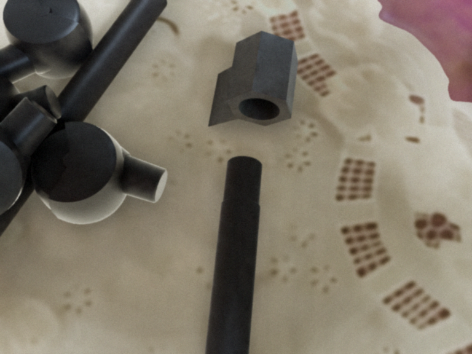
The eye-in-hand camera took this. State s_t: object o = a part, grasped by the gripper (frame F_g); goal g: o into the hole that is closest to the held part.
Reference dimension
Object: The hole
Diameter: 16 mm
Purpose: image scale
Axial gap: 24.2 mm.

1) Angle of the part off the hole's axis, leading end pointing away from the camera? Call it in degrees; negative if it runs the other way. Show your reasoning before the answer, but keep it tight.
Leading end at (244, 163)
50 mm back along its center line: (231, 302)
If it were straight, that would be at (223, 301)
The difference has a component of 0.3 px towards the camera
At about 0.47 px/mm, that's 0.3 / 0.47 = 0.6 mm
Its tail end leans asin(0.6 / 50) = 1° that way, so its leading end points away from the camera
=> 1
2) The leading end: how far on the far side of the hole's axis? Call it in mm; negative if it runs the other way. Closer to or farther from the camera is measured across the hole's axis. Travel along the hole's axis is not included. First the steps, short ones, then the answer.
Leading end at (244, 163), hole at (259, 109)
Gap along the axis ≈ 24.2 mm
Pushed straight in, it lands at (253, 105)
Its miss has a component of 3.0 px towards the camera
Scale that way ≈ 1.33 px/mm
Offset = 3.0 / 1.33 = 2.3 mm
=> -2.3
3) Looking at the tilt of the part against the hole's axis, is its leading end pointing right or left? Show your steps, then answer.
Leading end at (244, 163)
50 mm back along its center line: (231, 302)
If it were straight, that would be at (223, 301)
The difference has a component of 8.4 px right
At about 3.07 px/mm, that's 8.4 / 3.07 = 2.7 mm
Its tail end leans asin(2.7 / 50) = 3° that way, so its leading end points left
=> Left
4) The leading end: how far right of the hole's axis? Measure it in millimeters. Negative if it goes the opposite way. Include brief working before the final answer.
Leading end at (244, 163), hole at (259, 109)
Gap along the axis ≈ 24.2 mm
Pushed straight in, it lands at (253, 105)
Its miss has a component of 5.8 px left
Scale that way ≈ 2.61 px/mm
Offset = 5.8 / 2.61 = 2.2 mm
=> -2.2
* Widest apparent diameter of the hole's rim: 41 px
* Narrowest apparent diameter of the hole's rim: 21 px
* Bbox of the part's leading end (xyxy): [227, 155, 262, 170]
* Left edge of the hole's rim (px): (238, 106)
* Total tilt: 3°
